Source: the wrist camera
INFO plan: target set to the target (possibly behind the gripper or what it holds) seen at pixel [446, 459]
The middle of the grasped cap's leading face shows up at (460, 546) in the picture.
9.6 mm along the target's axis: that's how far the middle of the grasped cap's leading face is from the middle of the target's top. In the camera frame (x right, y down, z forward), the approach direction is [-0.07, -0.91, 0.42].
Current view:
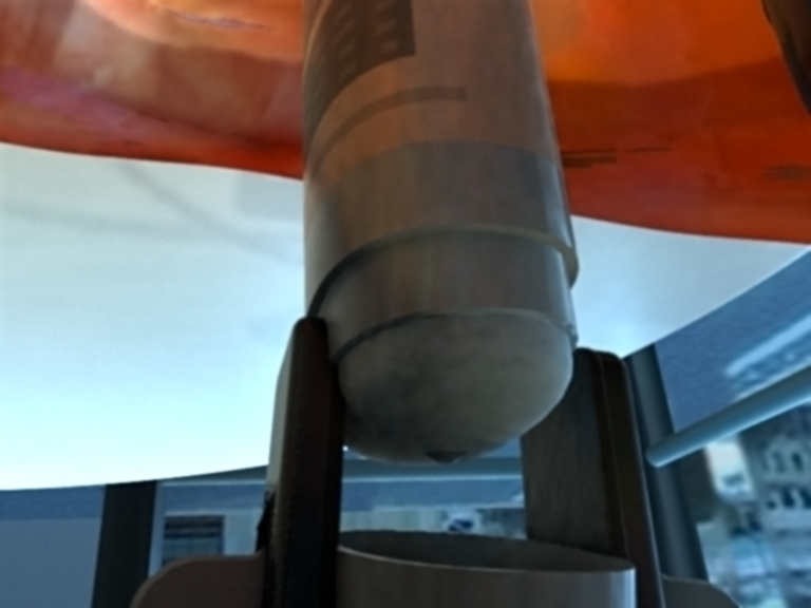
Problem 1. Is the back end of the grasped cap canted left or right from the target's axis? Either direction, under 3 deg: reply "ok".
left
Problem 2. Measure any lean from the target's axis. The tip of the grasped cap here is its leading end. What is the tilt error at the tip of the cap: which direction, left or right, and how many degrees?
Right, 8°
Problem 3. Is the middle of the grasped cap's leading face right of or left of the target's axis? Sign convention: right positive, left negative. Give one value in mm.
0.7
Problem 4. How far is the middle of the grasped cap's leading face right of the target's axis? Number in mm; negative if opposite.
0.7
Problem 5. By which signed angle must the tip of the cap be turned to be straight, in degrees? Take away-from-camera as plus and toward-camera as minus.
+11°
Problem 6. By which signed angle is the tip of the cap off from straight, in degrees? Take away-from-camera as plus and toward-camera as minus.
-11°
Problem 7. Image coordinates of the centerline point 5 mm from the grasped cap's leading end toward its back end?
(458, 592)
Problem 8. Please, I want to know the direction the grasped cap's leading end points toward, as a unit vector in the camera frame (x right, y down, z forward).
[0.05, -0.97, 0.24]
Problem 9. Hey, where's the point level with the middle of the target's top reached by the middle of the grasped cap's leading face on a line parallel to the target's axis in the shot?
(452, 462)
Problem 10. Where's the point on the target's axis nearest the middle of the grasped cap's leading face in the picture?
(454, 544)
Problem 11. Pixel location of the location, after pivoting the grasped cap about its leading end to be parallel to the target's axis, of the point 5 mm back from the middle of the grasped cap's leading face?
(464, 593)
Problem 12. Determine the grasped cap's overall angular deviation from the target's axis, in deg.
13 deg
